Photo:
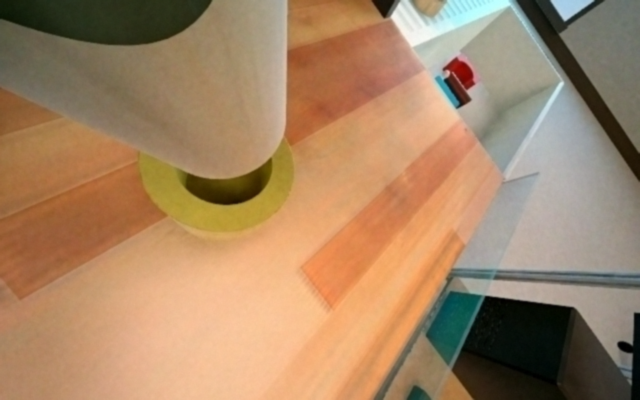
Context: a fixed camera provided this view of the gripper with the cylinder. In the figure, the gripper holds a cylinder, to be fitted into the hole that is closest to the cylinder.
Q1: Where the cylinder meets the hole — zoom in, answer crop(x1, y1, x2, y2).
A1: crop(30, 0, 350, 320)
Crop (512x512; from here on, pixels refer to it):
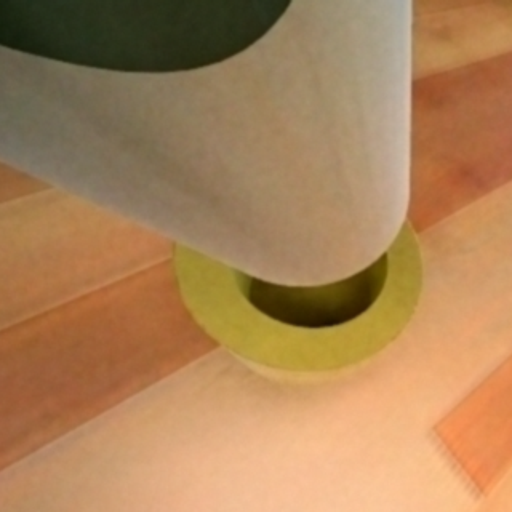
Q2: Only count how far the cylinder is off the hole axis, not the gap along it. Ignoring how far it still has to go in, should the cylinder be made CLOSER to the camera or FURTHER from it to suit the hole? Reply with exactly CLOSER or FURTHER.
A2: FURTHER
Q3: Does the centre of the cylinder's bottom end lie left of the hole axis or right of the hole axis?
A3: left
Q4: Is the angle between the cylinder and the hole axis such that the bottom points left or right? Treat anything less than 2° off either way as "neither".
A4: right
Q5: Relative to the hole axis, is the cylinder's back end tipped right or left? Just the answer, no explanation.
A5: left
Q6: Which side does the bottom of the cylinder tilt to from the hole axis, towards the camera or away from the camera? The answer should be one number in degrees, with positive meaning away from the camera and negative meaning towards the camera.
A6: 10
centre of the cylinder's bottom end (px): (303, 183)
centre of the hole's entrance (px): (314, 257)
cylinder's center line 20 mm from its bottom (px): (232, 71)
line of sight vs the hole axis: 24°
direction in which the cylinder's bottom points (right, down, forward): [-0.16, 0.08, 0.98]
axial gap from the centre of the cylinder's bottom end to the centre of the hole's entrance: 30.6 mm
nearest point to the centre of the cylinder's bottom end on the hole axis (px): (316, 168)
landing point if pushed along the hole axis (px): (306, 268)
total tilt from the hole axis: 18°
